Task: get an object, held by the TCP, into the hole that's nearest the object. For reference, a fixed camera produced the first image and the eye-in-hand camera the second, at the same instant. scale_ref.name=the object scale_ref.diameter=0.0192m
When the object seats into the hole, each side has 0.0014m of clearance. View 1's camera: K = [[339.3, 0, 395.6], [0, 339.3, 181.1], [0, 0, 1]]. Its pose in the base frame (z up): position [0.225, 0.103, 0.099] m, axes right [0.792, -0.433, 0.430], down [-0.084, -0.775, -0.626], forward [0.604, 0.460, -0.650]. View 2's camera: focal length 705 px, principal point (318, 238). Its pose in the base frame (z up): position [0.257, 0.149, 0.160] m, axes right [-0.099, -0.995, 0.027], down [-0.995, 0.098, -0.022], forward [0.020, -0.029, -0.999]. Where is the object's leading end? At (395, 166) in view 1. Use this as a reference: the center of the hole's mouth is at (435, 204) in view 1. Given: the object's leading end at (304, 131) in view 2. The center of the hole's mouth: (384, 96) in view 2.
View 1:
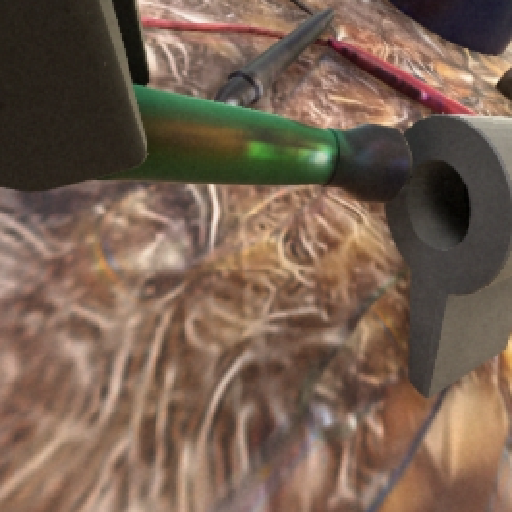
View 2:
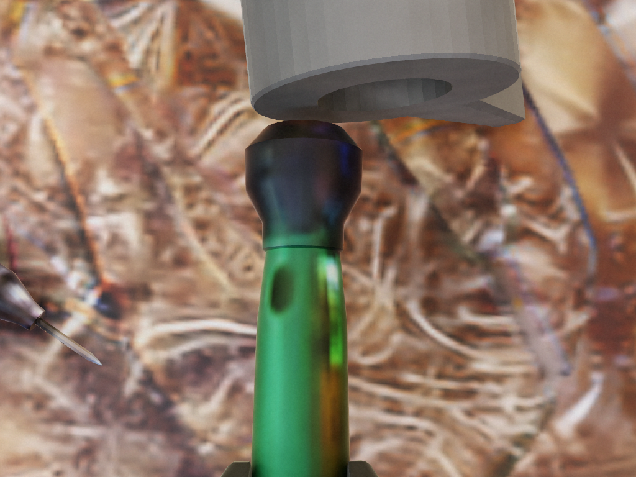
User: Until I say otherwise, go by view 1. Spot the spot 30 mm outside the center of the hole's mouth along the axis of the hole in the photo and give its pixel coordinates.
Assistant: (321, 224)
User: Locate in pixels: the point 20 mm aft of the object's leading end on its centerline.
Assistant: (323, 157)
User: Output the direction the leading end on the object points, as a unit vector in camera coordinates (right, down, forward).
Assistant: [0.78, 0.07, 0.62]
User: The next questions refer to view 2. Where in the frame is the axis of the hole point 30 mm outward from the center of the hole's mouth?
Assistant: (402, 278)
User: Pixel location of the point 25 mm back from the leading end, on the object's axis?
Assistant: (302, 284)
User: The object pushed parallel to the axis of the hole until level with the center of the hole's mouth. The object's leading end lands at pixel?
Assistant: (301, 104)
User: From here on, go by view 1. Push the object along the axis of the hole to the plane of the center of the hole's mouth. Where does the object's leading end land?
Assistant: (408, 165)
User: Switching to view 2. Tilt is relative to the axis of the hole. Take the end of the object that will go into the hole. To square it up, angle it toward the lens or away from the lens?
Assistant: Toward the lens
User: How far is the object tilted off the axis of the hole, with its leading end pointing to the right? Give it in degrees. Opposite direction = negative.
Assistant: 6
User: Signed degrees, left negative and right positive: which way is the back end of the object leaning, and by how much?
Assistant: -6°
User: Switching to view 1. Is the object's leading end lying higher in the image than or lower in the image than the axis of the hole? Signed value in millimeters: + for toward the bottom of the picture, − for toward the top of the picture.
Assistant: -10.8
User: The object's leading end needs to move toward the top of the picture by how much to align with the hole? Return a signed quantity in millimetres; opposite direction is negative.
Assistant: -10.8
